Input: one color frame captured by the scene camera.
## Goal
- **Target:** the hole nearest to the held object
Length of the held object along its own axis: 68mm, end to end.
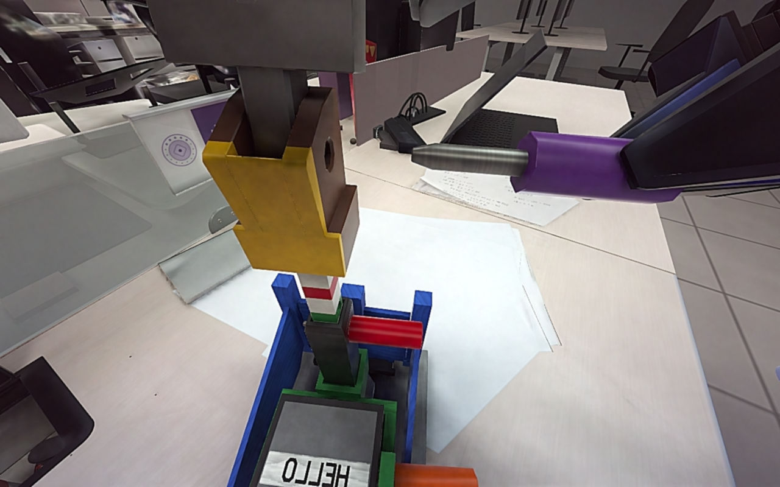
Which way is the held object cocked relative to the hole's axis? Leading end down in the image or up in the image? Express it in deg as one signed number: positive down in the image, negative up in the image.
0
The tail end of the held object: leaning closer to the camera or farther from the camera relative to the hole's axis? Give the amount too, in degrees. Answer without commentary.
1° farther
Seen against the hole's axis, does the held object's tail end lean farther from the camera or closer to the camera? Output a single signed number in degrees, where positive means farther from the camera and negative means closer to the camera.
1
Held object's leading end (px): [411, 154]
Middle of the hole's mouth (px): [329, 155]
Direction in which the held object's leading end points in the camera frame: [-1.00, -0.09, 0.02]
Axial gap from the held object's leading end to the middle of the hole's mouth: 22.6 mm
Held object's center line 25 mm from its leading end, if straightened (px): [504, 161]
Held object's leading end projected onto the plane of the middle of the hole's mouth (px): [330, 148]
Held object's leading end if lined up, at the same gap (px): [411, 161]
